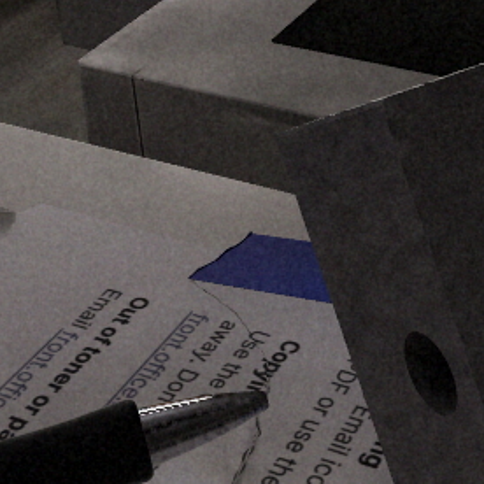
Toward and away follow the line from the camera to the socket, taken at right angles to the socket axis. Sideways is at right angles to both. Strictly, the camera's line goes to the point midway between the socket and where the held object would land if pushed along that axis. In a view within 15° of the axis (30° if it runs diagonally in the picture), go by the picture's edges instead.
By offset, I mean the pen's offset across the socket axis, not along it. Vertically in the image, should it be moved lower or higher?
Lower
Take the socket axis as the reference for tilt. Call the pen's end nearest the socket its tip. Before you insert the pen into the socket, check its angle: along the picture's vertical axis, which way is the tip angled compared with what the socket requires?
Down
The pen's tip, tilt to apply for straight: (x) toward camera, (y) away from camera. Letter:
y
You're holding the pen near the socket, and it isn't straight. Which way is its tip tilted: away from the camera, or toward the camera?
toward
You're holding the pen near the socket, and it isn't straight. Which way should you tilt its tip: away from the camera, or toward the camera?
away
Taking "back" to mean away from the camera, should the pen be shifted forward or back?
back
